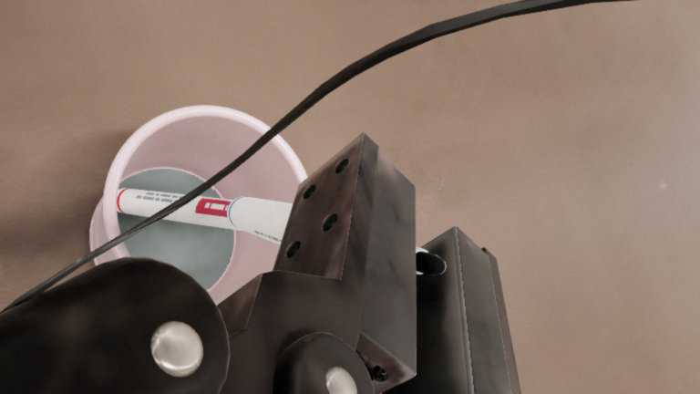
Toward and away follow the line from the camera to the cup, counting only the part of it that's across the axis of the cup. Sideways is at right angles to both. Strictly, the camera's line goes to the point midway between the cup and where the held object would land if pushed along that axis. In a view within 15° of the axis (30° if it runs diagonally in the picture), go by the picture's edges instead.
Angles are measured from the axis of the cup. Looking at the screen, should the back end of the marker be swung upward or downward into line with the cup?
upward

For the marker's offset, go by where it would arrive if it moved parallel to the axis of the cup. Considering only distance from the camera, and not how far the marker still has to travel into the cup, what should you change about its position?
Move it closer to the camera

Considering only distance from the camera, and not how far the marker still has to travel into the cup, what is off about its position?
It is too far from the camera

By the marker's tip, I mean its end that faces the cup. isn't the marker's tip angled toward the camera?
no

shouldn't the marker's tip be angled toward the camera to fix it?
yes

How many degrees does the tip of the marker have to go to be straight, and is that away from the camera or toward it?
10°, toward the camera

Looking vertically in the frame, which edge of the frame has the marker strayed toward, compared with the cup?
The bottom edge

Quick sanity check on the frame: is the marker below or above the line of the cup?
Below
